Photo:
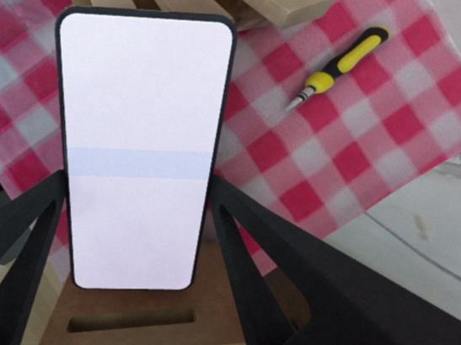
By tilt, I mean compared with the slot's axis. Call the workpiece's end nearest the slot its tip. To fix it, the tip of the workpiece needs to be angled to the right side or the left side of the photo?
It needs to be angled to the right side.
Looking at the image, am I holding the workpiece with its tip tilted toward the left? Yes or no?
Yes
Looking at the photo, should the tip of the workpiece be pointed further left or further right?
It should be pointed further right.
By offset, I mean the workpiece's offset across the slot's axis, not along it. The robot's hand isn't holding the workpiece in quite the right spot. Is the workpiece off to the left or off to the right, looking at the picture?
It's off to the right.
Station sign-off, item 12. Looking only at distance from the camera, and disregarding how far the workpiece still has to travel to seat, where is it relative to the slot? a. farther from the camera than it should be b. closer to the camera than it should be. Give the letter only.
a
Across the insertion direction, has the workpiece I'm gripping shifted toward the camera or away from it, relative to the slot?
It has shifted away from the camera.
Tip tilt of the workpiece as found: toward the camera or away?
As found, the tip is tilted 16.2° away from the camera.
